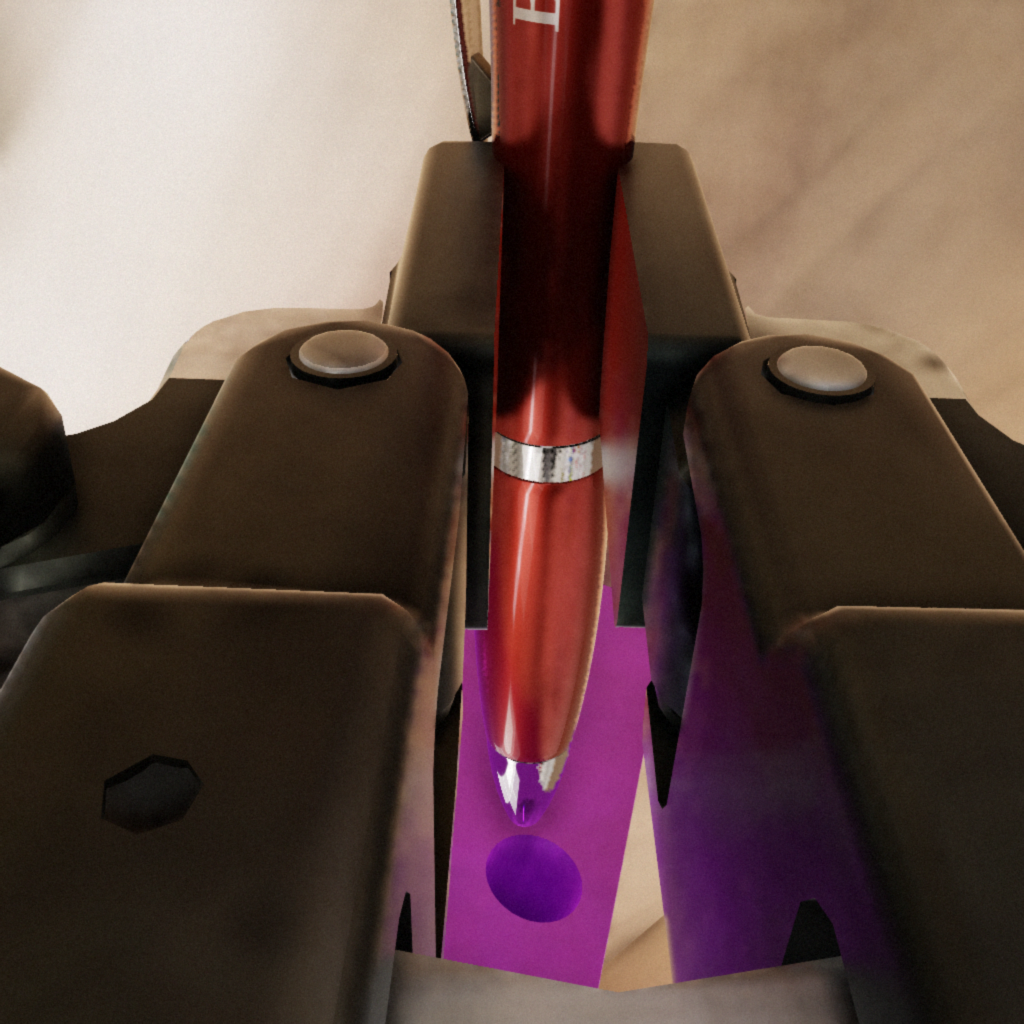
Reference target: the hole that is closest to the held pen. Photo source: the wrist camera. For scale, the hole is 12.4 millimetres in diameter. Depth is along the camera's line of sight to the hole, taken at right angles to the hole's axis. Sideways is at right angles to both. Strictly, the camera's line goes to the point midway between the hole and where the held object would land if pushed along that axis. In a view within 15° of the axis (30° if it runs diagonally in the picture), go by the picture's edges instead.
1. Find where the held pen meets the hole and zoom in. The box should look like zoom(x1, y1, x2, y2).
zoom(230, 460, 770, 1000)
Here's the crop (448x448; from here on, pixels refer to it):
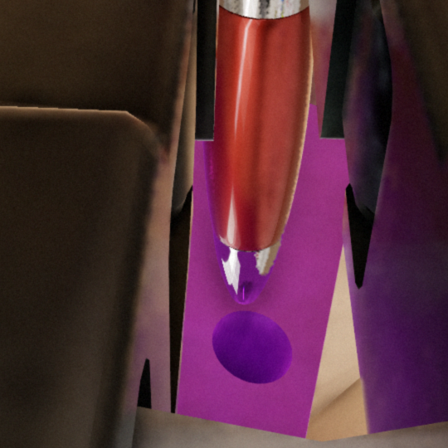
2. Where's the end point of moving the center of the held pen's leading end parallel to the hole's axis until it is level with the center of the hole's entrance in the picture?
(230,324)
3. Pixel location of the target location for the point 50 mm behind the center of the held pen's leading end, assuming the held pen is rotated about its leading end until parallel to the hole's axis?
(368,25)
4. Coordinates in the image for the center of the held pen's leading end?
(244,295)
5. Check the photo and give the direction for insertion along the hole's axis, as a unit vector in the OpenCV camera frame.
[-0.28, 0.77, 0.57]
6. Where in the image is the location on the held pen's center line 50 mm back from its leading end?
(263,11)
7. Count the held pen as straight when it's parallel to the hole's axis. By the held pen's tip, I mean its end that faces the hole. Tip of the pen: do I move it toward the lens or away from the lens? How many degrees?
Toward the lens, 5°
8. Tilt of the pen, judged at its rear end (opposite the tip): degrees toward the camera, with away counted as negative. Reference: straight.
5°
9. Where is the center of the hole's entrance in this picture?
(252,346)
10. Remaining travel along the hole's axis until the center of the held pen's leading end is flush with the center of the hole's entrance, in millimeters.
7 mm
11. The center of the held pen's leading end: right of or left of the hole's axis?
left
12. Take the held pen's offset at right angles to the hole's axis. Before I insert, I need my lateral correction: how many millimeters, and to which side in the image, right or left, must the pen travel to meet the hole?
4 mm, right
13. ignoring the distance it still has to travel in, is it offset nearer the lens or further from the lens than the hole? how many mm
further from the lens, 2 mm
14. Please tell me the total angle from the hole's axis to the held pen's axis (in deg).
14 degrees
